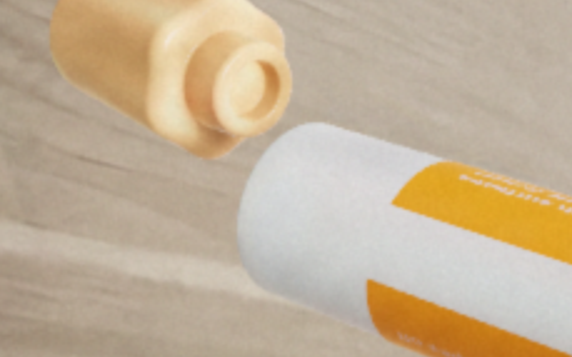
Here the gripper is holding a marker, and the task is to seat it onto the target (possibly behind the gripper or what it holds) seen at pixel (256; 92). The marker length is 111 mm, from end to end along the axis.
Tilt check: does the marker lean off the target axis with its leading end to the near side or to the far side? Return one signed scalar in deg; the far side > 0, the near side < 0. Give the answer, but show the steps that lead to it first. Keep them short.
Leading end at (300, 208)
20 mm back along its center line: (461, 265)
If it were straight, that would be at (446, 278)
The difference has a component of 8.9 px to the far side
At about 6.68 px/mm, that's 8.9 / 6.68 = 1.3 mm
Its tail end leans asin(1.3 / 20) = 4° that way, so its leading end points to the near side
So: -4

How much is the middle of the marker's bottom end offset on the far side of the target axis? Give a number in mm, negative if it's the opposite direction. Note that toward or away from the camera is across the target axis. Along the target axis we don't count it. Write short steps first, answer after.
Leading end at (300, 208), target at (256, 92)
Gap along the axis ≈ 17.1 mm
Pushed straight on, it lands at (195, 159)
Its miss has a component of 28.5 px to the near side
Scale that way ≈ 7.17 px/mm
Offset = 28.5 / 7.17 = 4.0 mm
So: -4.0

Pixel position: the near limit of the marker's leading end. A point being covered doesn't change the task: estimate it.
(242, 186)

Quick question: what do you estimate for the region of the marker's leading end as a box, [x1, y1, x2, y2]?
[234, 122, 360, 293]

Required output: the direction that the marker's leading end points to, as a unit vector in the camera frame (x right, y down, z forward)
[-0.81, -0.27, 0.52]

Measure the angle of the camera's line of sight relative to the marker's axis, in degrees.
49 degrees

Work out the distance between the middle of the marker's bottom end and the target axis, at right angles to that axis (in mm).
10.1 mm
